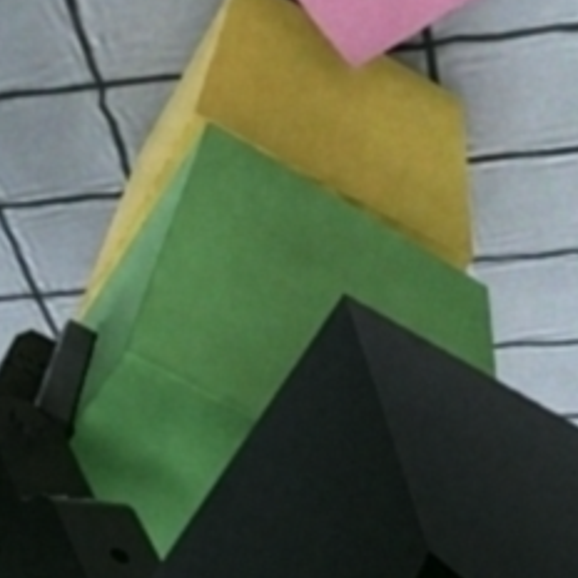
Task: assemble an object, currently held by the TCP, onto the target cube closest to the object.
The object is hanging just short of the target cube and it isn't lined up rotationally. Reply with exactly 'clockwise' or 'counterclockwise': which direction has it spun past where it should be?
clockwise
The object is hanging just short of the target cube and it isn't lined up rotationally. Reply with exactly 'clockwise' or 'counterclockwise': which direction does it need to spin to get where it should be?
counterclockwise
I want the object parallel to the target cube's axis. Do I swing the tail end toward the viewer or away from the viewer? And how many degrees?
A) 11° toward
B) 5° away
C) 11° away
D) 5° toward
B
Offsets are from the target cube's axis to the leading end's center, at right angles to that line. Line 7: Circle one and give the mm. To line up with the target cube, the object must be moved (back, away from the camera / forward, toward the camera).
Back, away from the camera, 4 mm
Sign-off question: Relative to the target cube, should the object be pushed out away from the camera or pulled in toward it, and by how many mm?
Out away from the camera, 4 mm
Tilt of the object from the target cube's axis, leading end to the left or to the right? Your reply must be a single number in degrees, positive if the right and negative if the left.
1
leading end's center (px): [267, 314]
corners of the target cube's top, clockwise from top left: [192, 113], [477, 261], [319, 431], [72, 321]
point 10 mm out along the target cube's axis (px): [258, 322]
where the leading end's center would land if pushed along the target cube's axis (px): [273, 280]
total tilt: 5°
